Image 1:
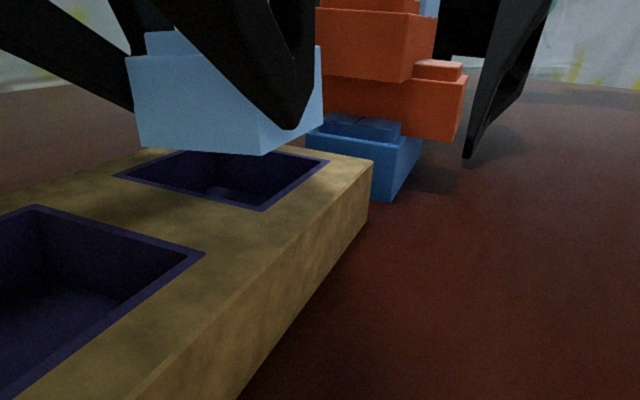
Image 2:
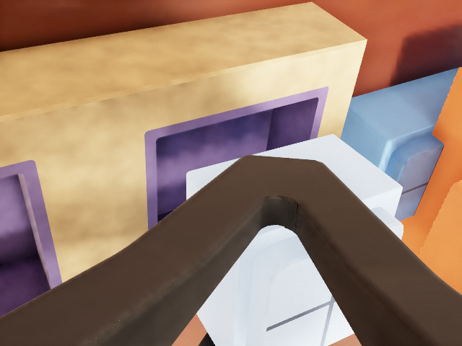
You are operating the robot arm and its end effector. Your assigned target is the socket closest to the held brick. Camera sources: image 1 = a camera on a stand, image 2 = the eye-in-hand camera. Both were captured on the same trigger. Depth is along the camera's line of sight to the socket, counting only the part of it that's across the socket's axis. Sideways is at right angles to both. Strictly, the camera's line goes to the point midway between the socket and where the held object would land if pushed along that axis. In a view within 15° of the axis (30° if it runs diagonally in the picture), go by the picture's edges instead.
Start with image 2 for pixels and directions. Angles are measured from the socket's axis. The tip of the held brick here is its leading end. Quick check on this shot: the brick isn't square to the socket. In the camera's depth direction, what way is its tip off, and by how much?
Away from the camera, 6°
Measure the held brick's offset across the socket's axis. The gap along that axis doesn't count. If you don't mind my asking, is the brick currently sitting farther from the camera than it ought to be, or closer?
farther
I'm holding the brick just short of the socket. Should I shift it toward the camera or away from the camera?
I should shift it toward the camera.
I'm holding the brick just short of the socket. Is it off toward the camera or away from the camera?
It's off away from the camera.
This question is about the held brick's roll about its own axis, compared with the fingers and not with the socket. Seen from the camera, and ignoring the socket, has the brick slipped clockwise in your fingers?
Yes
